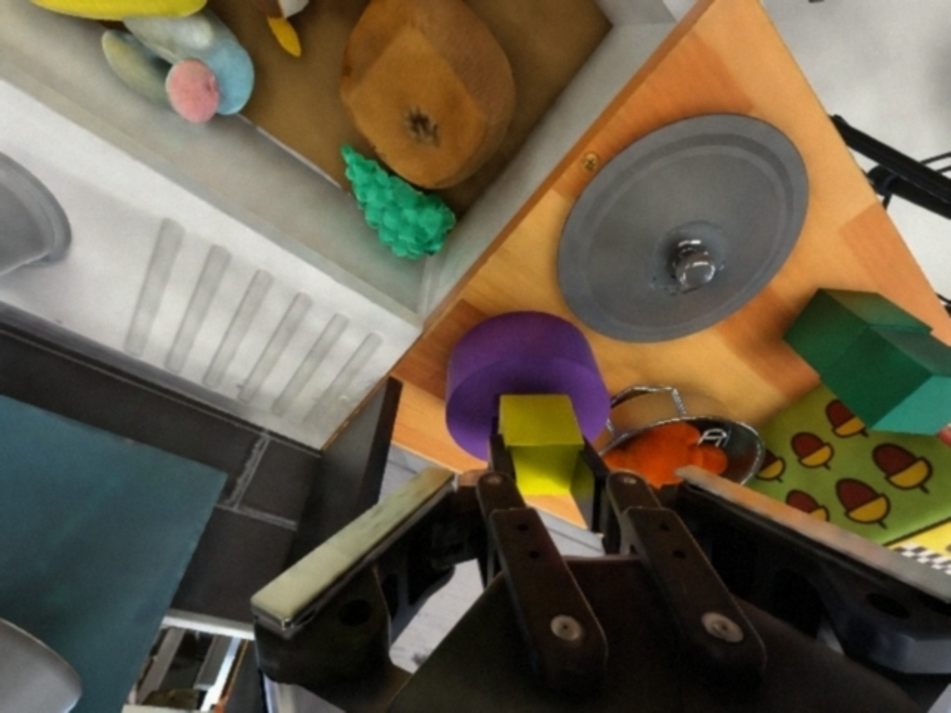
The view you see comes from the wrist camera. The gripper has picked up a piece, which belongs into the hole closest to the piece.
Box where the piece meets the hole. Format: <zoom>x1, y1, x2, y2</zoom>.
<zoom>440, 340, 620, 520</zoom>
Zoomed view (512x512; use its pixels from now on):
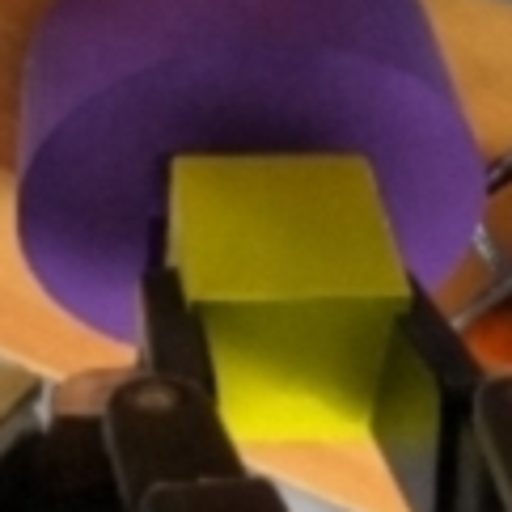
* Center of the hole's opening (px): [249, 226]
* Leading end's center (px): [260, 227]
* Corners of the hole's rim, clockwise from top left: [154, 152], [367, 153], [333, 291], [143, 290]
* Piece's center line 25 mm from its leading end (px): [285, 353]
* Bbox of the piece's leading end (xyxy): [164, 154, 365, 293]
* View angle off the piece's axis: 44.8°
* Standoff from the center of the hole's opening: 6 mm
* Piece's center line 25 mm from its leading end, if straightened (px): [282, 363]

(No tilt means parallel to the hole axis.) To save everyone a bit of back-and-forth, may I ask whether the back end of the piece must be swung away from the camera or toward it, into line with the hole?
Away

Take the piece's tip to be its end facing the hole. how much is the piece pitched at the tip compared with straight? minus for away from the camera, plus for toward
-4.5°

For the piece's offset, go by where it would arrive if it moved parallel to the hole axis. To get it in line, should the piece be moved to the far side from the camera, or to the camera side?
To the far side from the camera, 6 mm.

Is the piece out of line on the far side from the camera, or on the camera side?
On the camera side, 6 mm.

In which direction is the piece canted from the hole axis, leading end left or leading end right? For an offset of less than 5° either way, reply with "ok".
ok

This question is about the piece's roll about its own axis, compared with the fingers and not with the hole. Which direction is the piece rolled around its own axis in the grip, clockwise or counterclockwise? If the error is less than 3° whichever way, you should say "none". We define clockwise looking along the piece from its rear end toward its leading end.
none

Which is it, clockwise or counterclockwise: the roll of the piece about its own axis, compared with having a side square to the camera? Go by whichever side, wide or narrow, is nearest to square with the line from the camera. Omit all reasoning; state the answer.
Clockwise

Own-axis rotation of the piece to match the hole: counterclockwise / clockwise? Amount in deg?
Clockwise, 0.6°
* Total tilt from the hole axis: 4.7°
